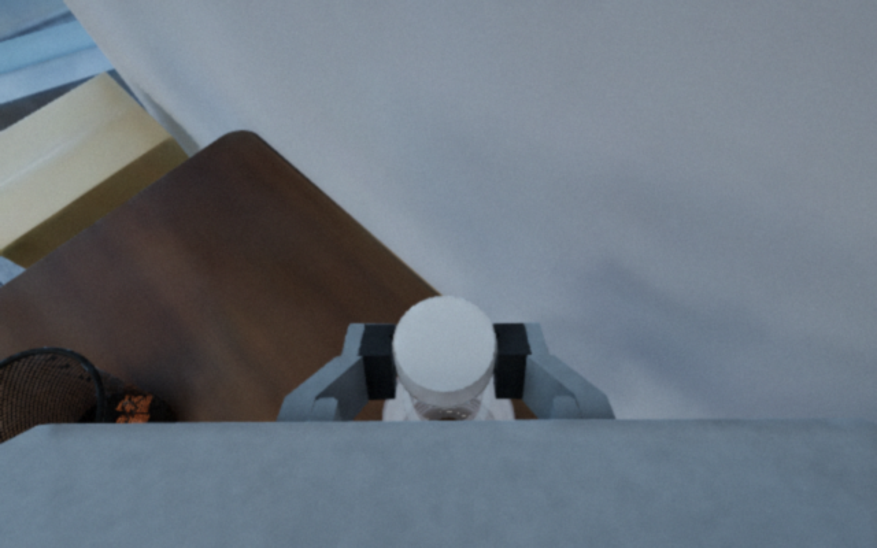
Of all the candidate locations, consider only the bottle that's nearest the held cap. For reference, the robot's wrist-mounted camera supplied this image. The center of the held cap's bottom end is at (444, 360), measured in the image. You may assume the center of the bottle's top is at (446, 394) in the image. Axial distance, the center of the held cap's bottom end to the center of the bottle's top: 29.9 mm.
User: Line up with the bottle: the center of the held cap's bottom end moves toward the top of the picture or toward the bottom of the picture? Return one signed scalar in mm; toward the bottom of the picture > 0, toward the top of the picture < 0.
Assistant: +4.4

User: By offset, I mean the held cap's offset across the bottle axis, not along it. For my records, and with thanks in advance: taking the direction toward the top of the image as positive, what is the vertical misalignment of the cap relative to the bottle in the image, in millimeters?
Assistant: +4.4 mm

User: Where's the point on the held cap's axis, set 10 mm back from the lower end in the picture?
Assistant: (444, 350)

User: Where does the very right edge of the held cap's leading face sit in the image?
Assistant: (493, 360)

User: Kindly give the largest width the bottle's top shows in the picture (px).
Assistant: 89 px

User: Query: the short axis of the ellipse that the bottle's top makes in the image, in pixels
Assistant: 86 px

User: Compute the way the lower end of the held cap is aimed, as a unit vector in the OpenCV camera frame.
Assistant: [0.01, 0.46, 0.89]

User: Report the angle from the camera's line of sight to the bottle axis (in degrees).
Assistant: 12.3°

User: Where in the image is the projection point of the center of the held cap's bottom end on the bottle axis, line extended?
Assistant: (445, 373)

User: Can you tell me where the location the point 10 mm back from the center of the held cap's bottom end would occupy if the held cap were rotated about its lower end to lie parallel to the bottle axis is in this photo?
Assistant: (444, 351)
